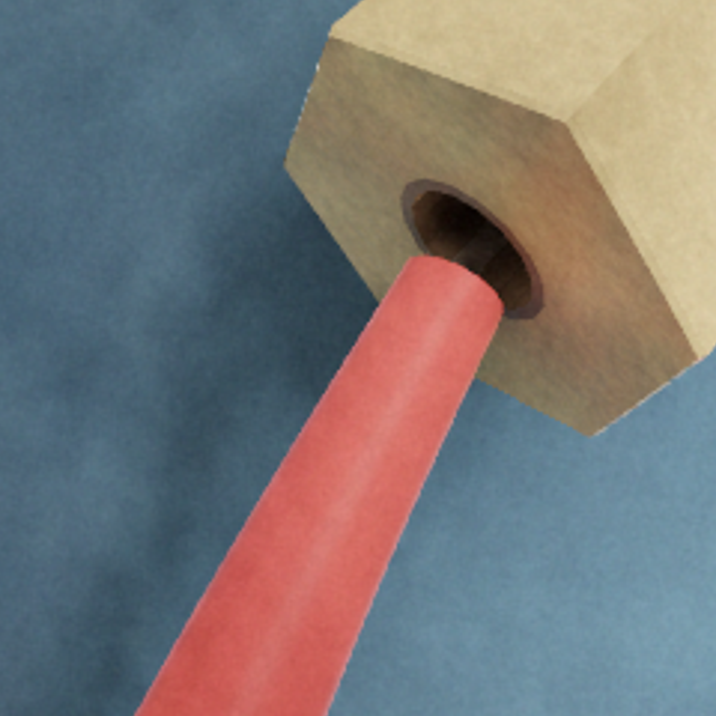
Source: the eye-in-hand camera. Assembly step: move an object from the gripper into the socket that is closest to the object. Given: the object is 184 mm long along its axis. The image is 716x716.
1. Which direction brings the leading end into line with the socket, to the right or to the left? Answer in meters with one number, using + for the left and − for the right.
0.0009

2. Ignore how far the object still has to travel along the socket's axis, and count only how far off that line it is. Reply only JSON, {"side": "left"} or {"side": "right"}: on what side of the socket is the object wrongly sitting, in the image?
{"side": "right"}

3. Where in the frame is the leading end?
(453, 288)

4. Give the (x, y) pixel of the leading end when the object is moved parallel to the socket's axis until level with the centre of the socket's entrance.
(479, 260)

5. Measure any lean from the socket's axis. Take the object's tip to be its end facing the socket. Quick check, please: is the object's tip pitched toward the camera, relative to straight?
Yes

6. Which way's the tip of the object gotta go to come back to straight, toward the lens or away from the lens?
Away

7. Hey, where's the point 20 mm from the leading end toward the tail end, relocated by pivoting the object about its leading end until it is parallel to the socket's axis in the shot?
(271, 483)

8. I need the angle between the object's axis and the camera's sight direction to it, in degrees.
65

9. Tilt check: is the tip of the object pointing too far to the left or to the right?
left

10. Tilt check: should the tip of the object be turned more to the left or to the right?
right

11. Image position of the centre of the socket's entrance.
(471, 251)

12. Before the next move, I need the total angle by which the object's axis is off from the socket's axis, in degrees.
14
